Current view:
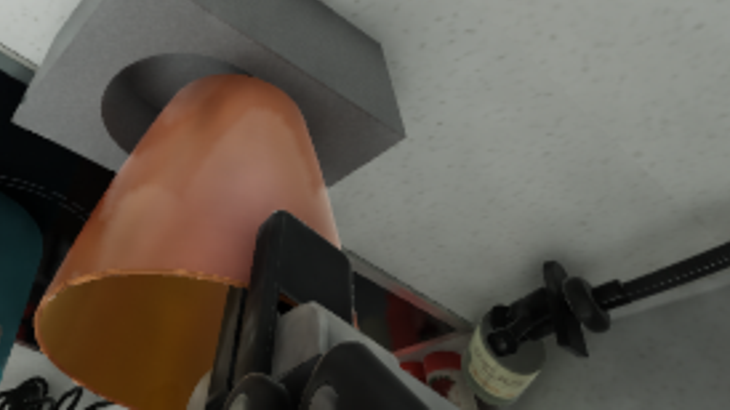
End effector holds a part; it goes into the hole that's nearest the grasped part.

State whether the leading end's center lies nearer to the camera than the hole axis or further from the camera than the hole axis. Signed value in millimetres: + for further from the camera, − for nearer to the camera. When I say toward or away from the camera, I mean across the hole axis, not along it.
-3.0

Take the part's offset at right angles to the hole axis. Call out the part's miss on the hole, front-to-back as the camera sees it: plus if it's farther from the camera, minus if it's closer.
-3.0 mm

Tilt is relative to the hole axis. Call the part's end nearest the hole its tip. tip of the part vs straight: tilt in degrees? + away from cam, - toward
+2°

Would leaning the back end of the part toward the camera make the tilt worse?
Yes

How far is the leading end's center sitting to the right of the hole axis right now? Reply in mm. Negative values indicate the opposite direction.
17.0

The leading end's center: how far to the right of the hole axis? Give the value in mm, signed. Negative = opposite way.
17.0

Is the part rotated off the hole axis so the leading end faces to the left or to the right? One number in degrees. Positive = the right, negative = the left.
5

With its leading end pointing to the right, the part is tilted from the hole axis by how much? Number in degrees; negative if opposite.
5
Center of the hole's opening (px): x=189, y=120
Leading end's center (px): x=235, y=125
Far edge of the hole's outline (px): x=185, y=175
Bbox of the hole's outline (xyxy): [100, 52, 278, 176]
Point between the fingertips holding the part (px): x=294, y=248
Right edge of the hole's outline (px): x=277, y=130
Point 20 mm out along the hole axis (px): x=182, y=165
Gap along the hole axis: 2.5 mm
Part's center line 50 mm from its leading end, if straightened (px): x=227, y=257
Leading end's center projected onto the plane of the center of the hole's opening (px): x=236, y=120
